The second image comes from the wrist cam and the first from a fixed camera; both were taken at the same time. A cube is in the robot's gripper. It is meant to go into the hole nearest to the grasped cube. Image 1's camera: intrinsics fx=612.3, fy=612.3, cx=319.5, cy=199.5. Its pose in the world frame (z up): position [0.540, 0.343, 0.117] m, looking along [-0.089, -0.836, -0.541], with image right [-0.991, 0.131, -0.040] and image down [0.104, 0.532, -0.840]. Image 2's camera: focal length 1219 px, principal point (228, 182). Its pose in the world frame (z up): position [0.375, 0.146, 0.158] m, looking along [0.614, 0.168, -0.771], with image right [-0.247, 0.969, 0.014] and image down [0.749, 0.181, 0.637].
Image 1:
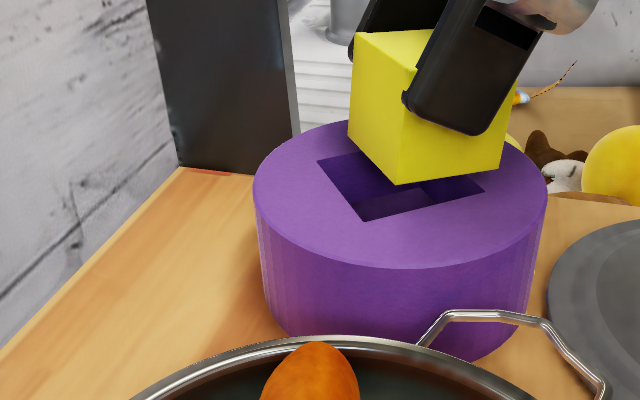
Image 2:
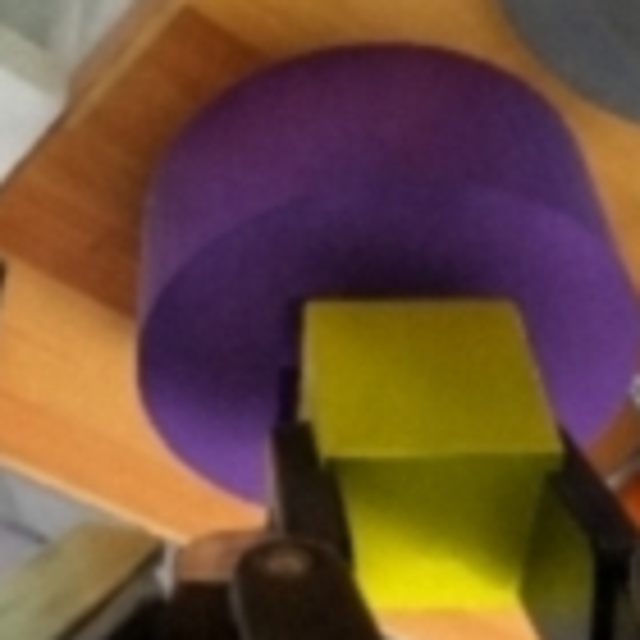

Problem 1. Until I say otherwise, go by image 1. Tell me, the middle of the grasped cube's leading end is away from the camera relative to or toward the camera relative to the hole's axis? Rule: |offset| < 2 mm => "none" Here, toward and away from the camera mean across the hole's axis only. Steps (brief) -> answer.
Image 1: leading end at (419, 151), hole at (396, 175)
Image 2: leading end at (400, 377), hole at (388, 376)
Let g be the gap along the axis, d the offset away from image 1's camera, and s the offset to the right in image 1
s ≈ 5.9 mm
In image 1 it looks 6.5 mm out along the axis: 0.86 g + 0.51 d - 0.01 s = 6.5
In image 2 it looks 0.4 mm out along the axis: 0.76 g - 0.42 d - 0.5 s = 0.4
Solving: g = 6.0 mm, d = 2.8 mm
Answer: away
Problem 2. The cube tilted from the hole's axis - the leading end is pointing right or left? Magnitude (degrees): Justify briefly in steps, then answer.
Leading end at (419, 151)
10 mm back along its center line: (424, 116)
If it were straight, that would be at (421, 116)
The difference has a component of 3.0 px right
At about 3.97 px/mm, that's 3.0 / 3.97 = 0.8 mm
Its rear end leans asin(0.8 / 10) = 5° that way, so its leading end points left
Answer: 5° left
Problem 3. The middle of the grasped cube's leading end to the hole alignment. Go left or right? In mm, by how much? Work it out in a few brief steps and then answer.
Leading end at (419, 151), hole at (396, 175)
Gap along the axis ≈ 6.0 mm
Pushed straight in, it lands at (418, 171)
Its miss has a component of 22.3 px right
Scale that way ≈ 3.77 px/mm
Offset = 22.3 / 3.77 = 5.9 mm
Answer: 5.9 mm left
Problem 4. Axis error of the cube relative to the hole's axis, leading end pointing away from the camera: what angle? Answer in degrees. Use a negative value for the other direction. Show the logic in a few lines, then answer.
Leading end at (419, 151)
10 mm back along its center line: (424, 116)
If it were straight, that would be at (421, 116)
The difference has a component of 0.5 px away from the camera
At about 1.68 px/mm, that's 0.5 / 1.68 = 0.3 mm
Its rear end leans asin(0.3 / 10) = 2° that way, so its leading end points toward the camera
Answer: -2
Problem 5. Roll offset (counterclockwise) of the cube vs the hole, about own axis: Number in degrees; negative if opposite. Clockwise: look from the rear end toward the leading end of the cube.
+1
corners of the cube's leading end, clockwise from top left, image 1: (346, 135), (440, 123), (499, 168), (394, 186)
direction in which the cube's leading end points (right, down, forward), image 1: [-0.04, 0.85, 0.52]
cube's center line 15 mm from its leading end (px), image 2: (415, 456)
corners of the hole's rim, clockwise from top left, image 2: (286, 297), (515, 298), (479, 447), (274, 446)
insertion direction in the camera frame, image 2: [-0.01, -0.64, 0.77]
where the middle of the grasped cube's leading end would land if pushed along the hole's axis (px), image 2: (395, 347)
